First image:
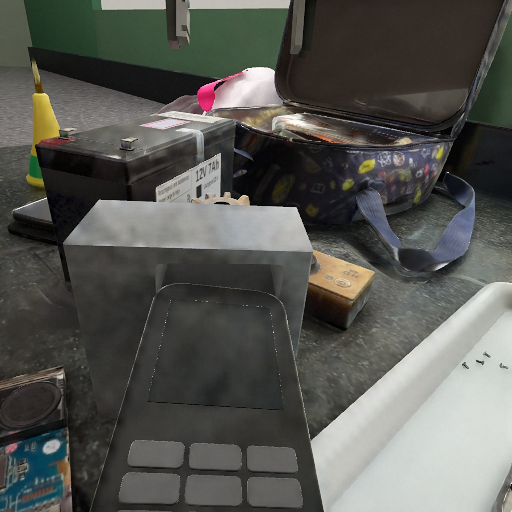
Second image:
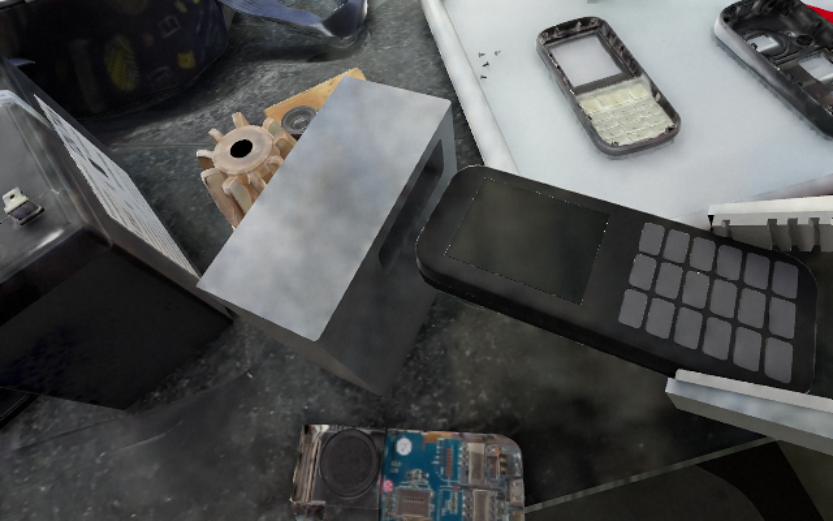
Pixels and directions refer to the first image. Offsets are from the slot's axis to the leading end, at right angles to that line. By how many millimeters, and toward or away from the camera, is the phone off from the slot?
3.1 mm away from the camera.
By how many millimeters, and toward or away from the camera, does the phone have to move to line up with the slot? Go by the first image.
3.1 mm toward the camera.
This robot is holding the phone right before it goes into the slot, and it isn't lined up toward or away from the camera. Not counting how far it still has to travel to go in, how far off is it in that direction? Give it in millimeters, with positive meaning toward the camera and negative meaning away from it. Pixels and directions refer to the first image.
-3.1 mm
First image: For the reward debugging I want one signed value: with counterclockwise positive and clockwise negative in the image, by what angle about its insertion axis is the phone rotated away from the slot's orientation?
-7°
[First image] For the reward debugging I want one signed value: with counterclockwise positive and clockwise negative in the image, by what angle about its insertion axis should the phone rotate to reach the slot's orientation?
7°
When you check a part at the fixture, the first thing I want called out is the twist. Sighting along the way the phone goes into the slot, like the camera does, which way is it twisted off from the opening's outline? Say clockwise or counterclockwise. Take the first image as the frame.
clockwise
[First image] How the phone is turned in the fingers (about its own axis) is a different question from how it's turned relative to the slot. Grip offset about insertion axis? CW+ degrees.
+7°
